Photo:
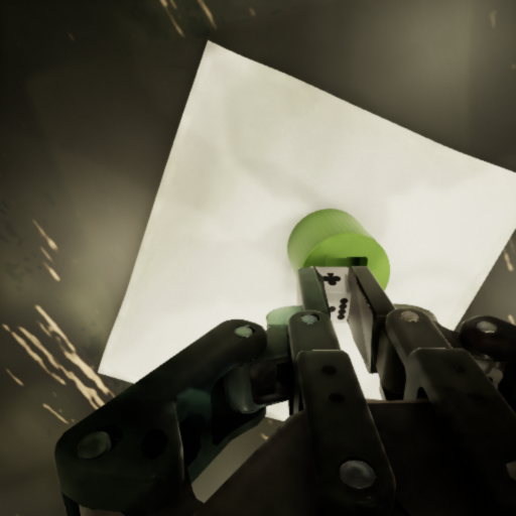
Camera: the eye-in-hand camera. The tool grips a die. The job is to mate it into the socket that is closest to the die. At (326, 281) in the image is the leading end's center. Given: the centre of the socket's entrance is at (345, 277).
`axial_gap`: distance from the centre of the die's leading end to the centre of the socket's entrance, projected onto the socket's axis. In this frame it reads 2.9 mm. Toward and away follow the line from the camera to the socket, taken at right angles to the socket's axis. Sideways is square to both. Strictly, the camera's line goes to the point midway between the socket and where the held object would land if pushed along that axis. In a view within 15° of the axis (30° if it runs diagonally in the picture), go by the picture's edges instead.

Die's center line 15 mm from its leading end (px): (331, 307)
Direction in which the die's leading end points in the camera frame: [-0.02, -0.62, 0.79]
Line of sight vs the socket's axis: 30°
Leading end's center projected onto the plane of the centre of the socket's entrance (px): (324, 277)
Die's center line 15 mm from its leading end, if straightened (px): (335, 299)
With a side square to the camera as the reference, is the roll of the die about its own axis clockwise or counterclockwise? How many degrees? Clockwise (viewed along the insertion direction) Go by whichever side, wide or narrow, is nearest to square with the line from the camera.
Clockwise, 15°
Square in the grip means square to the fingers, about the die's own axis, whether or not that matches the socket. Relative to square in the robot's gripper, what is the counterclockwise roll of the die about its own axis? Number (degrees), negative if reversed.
-1
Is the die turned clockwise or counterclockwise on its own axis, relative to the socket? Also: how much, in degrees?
Clockwise, 1°
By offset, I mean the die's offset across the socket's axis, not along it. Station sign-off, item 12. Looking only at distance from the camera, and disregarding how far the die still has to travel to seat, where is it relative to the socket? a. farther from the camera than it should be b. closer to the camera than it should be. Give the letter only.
b
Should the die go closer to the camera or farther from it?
Farther
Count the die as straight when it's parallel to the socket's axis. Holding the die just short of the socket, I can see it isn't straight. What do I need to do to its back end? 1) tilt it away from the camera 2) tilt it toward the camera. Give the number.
2
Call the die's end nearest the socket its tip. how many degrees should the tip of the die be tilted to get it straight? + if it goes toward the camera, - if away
-11°
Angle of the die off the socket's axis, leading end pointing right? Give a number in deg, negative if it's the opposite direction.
11
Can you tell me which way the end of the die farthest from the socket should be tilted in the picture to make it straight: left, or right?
Right
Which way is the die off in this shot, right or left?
It's off to the left.
